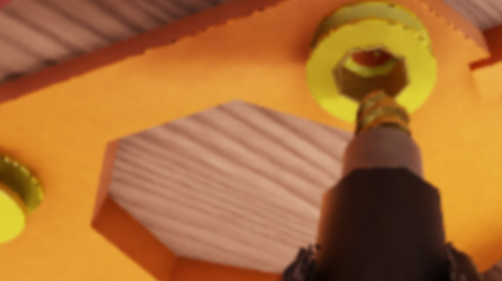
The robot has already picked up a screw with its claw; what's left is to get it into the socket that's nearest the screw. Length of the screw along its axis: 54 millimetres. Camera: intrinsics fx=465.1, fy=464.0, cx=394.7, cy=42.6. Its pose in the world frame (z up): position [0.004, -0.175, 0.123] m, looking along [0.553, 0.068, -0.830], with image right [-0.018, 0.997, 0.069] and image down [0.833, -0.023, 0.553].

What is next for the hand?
Tilt the screw's back end 2.8° to the right and 2.3° away from the viewer, pivoting on its leading end. Shift the screw 2.2 mm to the left and 2.2 mm away from the viewer. Then push it straight in.
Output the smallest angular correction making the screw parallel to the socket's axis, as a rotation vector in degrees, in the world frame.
[-3, 2, 0]
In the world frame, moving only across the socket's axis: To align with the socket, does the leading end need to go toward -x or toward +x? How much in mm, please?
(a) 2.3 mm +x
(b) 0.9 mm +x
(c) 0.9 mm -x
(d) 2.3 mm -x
a
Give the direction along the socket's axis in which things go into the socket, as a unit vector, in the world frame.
[0.00, 0.00, -1.00]
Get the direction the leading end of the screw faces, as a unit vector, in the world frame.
[0.04, 0.05, -1.00]
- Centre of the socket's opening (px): [372, 78]
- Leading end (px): [382, 108]
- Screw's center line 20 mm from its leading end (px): [382, 174]
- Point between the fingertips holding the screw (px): [382, 279]
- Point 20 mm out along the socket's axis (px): [374, 132]
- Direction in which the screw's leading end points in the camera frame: [-0.02, -0.52, 0.85]
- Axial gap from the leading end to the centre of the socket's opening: 14.5 mm
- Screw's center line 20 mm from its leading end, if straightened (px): [387, 176]
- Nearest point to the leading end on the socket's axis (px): [373, 116]
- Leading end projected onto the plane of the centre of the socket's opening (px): [380, 70]
